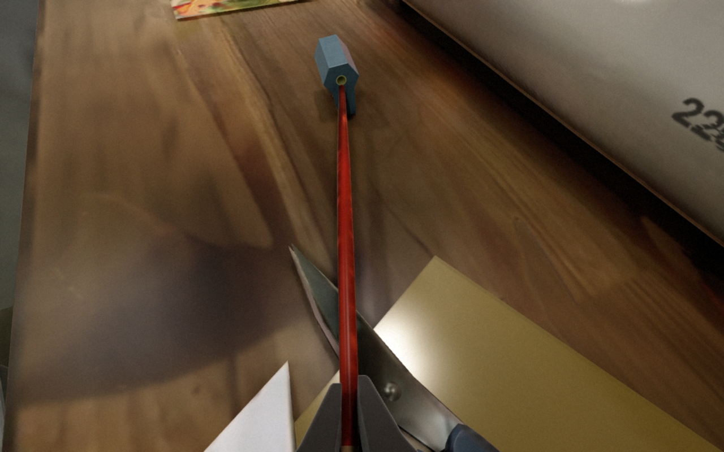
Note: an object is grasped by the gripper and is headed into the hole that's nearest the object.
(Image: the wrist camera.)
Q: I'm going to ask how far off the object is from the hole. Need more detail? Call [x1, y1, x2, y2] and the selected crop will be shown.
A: [310, 40, 410, 140]
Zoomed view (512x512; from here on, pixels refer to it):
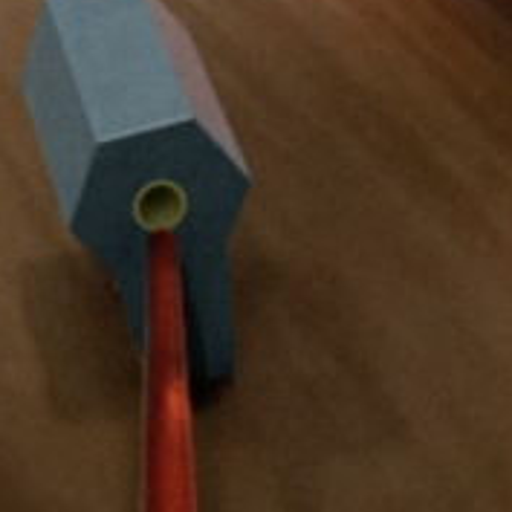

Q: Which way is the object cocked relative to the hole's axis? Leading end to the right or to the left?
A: right

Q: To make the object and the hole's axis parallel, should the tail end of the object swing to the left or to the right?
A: right

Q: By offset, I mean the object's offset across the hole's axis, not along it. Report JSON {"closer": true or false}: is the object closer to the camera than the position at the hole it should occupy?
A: {"closer": false}

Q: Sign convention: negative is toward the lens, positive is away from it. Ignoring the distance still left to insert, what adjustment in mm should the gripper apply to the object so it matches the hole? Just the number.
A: -2.4

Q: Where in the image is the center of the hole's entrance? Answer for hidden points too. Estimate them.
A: (160,206)

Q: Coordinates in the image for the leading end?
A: (162,238)

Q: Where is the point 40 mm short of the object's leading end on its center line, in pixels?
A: (163,471)

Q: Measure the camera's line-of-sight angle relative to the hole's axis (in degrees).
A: 34 degrees

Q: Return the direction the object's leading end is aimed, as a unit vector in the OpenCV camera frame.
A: [-0.04, -0.82, 0.58]

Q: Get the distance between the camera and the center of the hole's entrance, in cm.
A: 22.1 cm

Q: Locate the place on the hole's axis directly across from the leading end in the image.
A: (163,216)

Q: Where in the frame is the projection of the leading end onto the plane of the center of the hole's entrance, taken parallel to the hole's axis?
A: (158,228)

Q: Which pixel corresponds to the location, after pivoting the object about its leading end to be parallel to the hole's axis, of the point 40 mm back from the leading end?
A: (244,463)
